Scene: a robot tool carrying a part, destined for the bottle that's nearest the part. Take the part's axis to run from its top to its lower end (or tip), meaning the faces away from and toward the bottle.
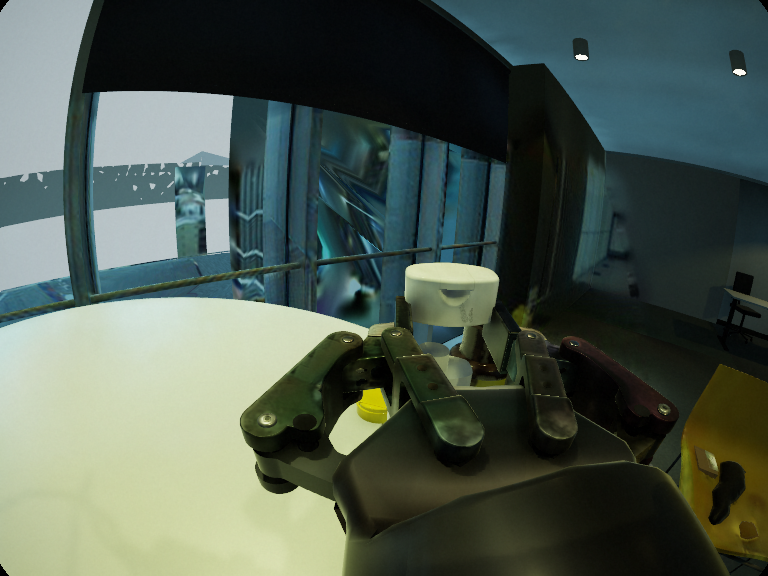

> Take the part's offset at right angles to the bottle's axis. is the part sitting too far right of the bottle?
yes
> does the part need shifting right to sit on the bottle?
no
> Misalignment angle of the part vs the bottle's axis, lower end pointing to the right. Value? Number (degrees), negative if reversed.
0.3
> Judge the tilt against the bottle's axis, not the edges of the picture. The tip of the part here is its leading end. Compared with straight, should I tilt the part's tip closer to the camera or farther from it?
Closer to the camera.
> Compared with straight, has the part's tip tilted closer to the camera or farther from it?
Farther from the camera.
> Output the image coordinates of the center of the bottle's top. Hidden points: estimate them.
[433, 349]
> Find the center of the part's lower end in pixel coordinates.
[448, 313]
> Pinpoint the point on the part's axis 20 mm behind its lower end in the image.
[452, 277]
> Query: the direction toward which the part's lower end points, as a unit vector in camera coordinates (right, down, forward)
[-0.02, 0.93, 0.36]
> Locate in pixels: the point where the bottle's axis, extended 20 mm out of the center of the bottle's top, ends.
[437, 314]
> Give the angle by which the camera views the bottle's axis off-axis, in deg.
64.0 deg
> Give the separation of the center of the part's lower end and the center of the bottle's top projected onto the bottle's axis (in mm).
21.1 mm
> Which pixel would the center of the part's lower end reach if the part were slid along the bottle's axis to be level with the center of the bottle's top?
[443, 350]
